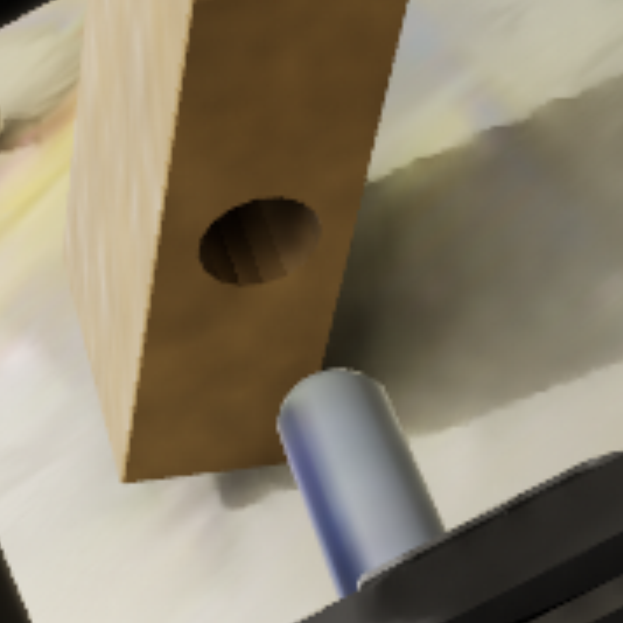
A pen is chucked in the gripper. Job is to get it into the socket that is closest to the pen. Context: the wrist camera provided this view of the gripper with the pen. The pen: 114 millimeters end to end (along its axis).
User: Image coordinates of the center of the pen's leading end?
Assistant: [326, 396]

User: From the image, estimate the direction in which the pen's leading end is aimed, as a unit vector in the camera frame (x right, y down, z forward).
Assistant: [-0.30, -0.64, 0.71]

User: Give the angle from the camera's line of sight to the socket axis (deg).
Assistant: 47.3

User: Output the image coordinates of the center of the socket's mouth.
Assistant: [260, 242]

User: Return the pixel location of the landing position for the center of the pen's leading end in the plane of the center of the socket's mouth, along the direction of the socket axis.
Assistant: [271, 251]

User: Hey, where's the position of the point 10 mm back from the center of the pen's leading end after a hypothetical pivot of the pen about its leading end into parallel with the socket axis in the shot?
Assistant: [351, 465]

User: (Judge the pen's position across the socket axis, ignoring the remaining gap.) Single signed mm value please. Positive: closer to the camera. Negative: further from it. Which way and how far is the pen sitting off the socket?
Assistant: -2.2

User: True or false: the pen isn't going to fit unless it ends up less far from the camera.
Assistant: True
